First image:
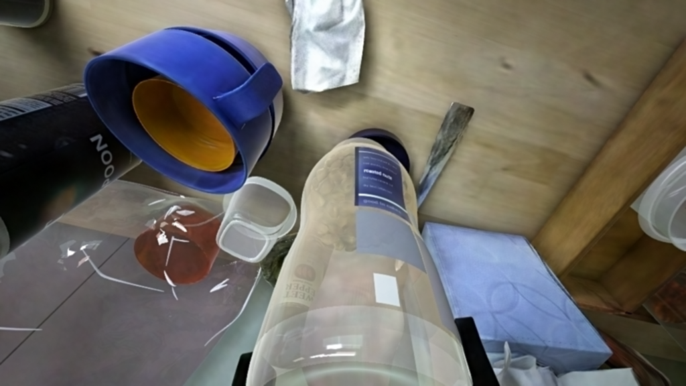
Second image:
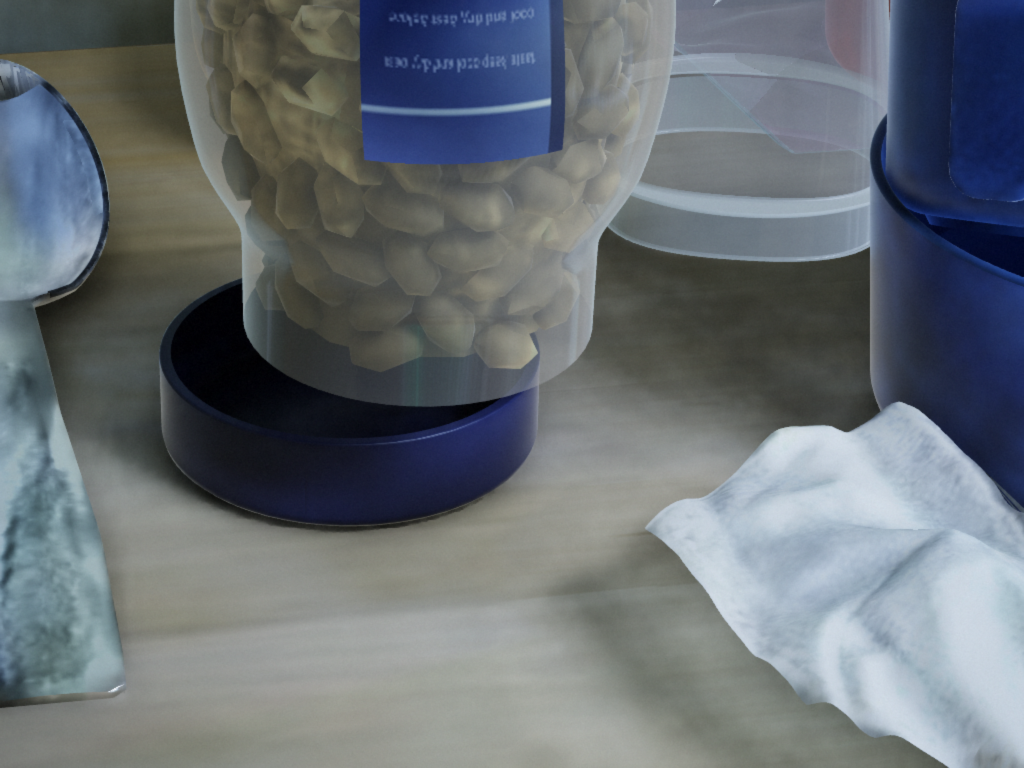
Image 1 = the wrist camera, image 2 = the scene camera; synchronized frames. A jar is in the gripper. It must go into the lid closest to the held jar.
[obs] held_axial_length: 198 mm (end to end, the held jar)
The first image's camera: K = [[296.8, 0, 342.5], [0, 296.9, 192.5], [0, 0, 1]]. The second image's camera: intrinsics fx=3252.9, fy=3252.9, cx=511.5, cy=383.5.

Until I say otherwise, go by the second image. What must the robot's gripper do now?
Shift the jar 12 mm left and 6 mm to the near side. Then push it straight in.
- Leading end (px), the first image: (358, 169)
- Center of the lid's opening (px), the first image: (373, 168)
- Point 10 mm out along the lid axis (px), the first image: (373, 173)
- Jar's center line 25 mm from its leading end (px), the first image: (358, 182)
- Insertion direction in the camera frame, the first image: [0.04, -0.51, 0.86]
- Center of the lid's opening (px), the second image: (350, 347)
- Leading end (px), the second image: (418, 320)
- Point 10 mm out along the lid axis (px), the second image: (350, 296)
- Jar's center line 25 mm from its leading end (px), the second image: (419, 192)
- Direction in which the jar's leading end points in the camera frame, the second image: [-0.02, 0.87, 0.49]
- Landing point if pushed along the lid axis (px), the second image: (418, 332)
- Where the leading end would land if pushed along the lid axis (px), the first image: (358, 168)

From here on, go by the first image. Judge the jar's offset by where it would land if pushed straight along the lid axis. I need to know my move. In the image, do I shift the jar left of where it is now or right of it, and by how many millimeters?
Right of it, 13 mm

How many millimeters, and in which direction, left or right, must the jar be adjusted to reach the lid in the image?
13 mm, right
